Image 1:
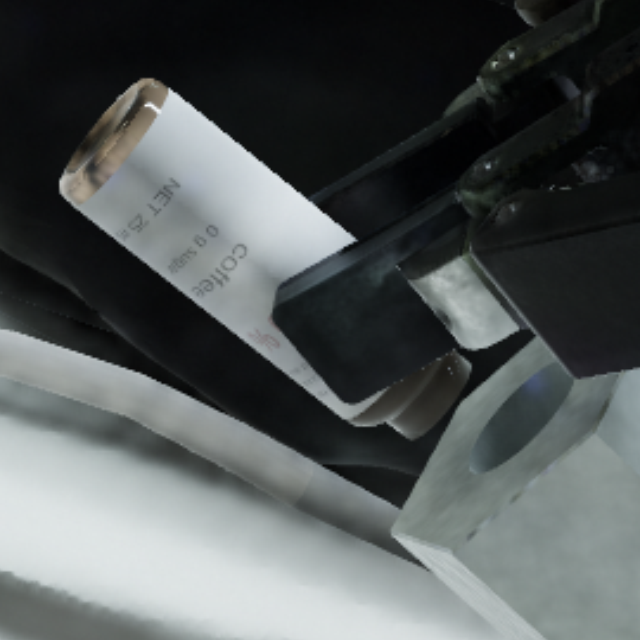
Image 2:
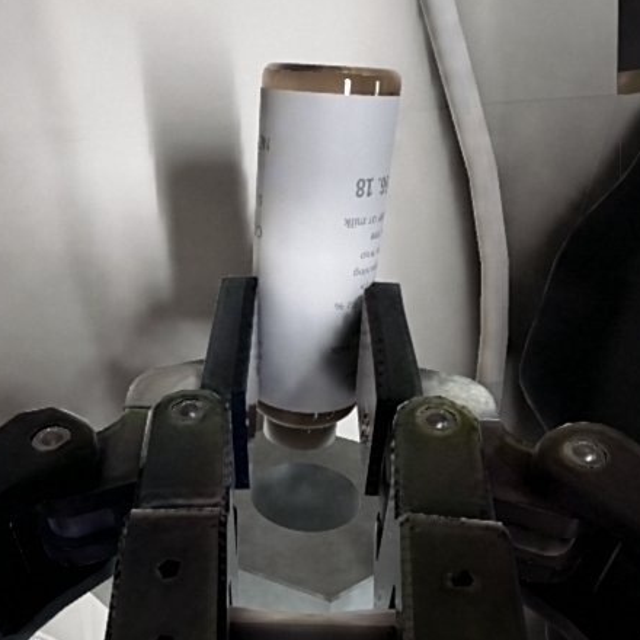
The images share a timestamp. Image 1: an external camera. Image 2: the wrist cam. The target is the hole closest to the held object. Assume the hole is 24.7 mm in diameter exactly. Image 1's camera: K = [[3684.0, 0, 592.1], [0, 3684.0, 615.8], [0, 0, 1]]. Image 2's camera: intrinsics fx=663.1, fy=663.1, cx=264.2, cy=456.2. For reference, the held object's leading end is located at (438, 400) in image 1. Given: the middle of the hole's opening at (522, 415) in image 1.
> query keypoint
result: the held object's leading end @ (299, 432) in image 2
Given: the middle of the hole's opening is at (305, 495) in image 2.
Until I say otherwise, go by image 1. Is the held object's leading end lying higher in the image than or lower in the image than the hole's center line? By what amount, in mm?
lower, 7.5 mm
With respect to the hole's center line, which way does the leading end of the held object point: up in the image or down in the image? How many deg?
up, 4 degrees
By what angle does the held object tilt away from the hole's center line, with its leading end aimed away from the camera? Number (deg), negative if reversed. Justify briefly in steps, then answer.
Leading end at (438, 400)
50 mm back along its center line: (200, 210)
If it were straight, that would be at (216, 195)
The difference has a component of 2.1 px away from the camera
At about 1.35 px/mm, that's 2.1 / 1.35 = 1.6 mm
Its back end leans asin(1.6 / 50) = 2° that way, so its leading end points towards the camera
Answer: -2
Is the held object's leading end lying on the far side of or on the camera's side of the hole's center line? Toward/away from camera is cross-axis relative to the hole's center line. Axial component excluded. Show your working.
Image 1: leading end at (438, 400), hole at (522, 415)
Image 2: leading end at (299, 432), hole at (305, 495)
Let g be the gap along the axis, d the offset away from image 1's camera, and s the offset downward in image 1
s ≈ 7.5 mm
In image 1 it looks 11.6 mm out along the axis: 0.95 g + 0.31 d = 11.6
In image 2 it looks -2.9 mm across the axis (right is positive): 0.84 d - 0.54 s = -2.9
Solving: g = 11.8 mm, d = 1.4 mm
Answer: far side
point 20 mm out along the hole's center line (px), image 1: (436, 335)
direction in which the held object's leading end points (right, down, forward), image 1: [0.74, 0.59, 0.33]
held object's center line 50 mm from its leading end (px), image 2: (321, 192)
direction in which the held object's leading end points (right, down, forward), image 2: [-0.05, 0.86, 0.51]
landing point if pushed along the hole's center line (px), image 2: (295, 474)
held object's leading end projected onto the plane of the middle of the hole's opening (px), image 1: (489, 447)
